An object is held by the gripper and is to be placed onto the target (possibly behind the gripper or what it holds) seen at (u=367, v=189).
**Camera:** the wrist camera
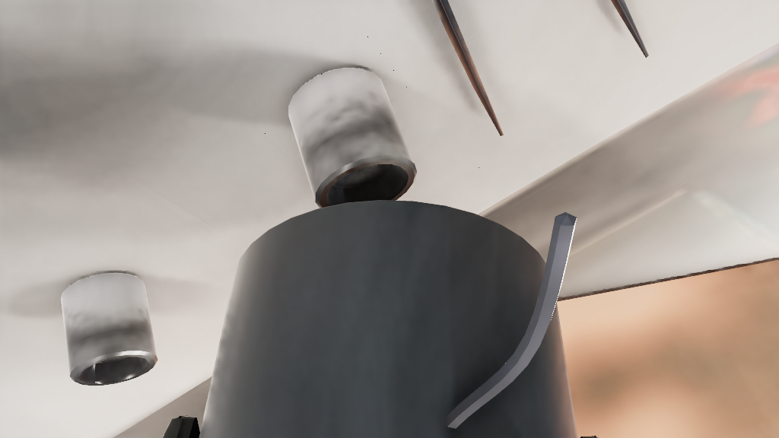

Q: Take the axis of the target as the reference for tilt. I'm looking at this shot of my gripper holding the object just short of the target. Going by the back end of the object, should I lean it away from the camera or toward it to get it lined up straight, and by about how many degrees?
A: Away from the camera, 13.0°
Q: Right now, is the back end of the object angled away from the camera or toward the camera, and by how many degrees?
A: Toward the camera, 13.0 degrees
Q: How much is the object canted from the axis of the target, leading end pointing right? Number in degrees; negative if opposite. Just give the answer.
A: 17.4
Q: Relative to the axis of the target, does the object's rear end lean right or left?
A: Left
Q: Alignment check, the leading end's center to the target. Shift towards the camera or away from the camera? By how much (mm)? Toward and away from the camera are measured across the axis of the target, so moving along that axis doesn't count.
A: Towards, 7.1 mm
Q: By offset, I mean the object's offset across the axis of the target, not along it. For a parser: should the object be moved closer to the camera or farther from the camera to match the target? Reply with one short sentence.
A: It should be moved closer to the camera.
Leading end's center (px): x=393, y=298
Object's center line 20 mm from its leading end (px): x=389, y=414
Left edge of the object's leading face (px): x=243, y=309
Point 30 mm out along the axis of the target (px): x=425, y=356
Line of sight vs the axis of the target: 61.2°
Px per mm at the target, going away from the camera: 2.9
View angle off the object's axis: 58.9°
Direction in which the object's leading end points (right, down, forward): [0.03, -0.79, 0.61]
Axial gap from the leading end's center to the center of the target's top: 17.1 mm
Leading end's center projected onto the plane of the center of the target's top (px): x=363, y=211
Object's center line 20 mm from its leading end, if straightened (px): x=432, y=414
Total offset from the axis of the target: 7.4 mm
